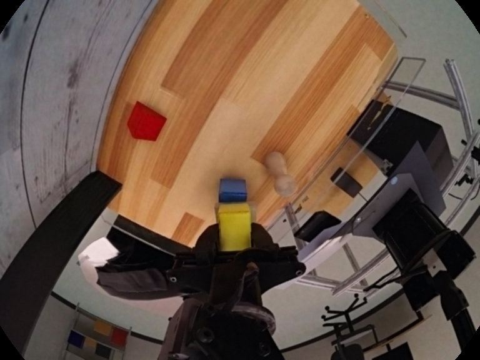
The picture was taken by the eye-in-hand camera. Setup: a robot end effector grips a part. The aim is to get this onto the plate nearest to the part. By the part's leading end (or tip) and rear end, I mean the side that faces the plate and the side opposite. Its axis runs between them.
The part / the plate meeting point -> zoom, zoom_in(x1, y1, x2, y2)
zoom_in(180, 180, 280, 280)
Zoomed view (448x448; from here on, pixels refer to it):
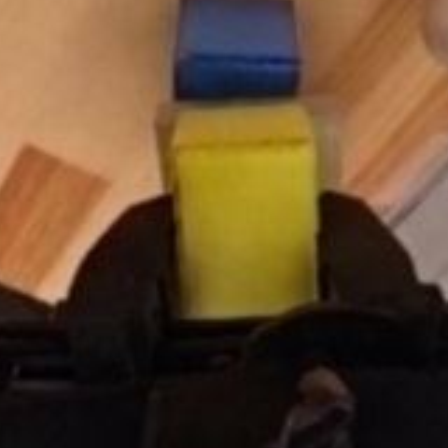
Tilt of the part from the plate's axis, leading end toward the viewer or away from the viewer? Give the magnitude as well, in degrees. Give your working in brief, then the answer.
If it were straight, the part would be seen about 46° from end-on
It's seen about 23° from end-on
Its rear end leans 46 - 23 = 23° toward the viewer, so its leading end points away from the viewer
Answer: Away, 23°
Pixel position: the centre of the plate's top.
[252, 193]
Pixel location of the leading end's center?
[250, 231]
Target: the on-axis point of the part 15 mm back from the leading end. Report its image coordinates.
[250, 258]
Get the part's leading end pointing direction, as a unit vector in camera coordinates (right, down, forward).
[-0.02, -0.13, 0.99]
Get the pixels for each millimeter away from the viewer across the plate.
3.0
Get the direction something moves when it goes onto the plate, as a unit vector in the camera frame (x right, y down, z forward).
[-0.03, -0.51, 0.86]
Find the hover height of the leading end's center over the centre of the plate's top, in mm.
12.5 mm
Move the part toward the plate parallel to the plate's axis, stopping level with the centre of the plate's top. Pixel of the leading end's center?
[249, 194]
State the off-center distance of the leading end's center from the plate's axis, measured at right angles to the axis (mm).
0.8 mm
